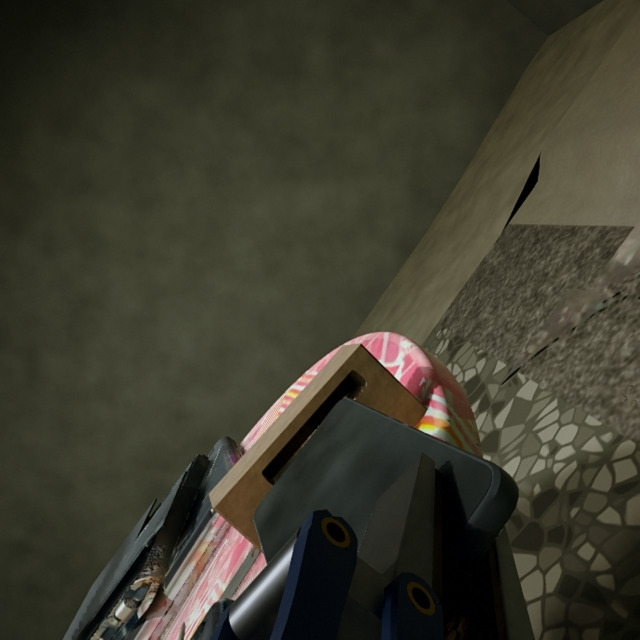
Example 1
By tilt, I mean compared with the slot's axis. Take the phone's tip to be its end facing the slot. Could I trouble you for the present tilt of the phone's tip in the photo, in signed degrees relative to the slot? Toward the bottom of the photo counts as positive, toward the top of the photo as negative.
-4°
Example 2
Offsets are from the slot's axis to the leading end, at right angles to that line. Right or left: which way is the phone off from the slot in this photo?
It's off to the left.
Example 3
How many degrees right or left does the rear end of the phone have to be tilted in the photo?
2° right.
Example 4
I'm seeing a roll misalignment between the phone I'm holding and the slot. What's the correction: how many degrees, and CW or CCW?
5° CW
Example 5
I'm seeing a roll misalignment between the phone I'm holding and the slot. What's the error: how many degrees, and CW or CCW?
5° CCW
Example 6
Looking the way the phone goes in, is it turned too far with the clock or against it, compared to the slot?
Against it
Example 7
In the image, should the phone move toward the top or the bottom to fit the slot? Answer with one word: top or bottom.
top
